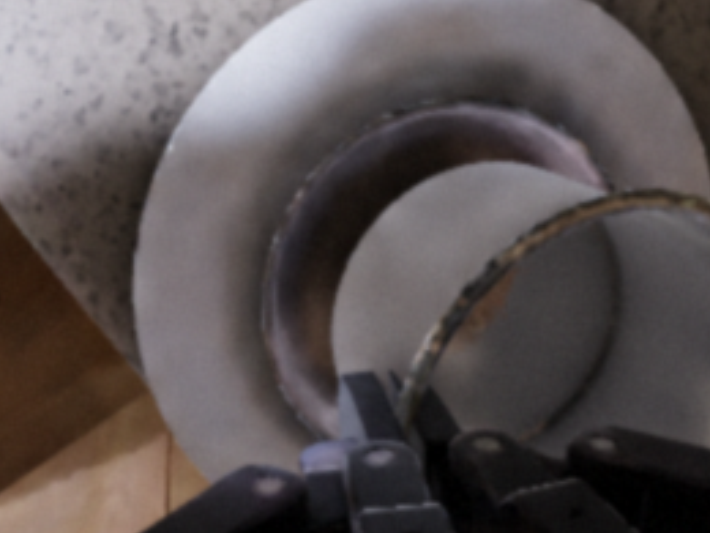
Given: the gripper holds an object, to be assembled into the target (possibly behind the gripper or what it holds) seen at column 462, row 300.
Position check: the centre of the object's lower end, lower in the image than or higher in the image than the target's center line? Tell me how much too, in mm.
higher, 4.4 mm

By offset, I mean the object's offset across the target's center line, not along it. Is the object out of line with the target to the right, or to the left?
left

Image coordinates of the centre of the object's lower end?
(484, 318)

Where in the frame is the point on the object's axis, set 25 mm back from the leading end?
(518, 347)

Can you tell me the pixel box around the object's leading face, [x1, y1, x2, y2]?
[332, 163, 616, 457]

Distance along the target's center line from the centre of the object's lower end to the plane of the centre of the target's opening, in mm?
32.0 mm

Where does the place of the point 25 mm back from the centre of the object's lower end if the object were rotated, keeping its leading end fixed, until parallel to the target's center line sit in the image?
(517, 347)

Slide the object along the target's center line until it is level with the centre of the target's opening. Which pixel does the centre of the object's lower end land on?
(449, 288)
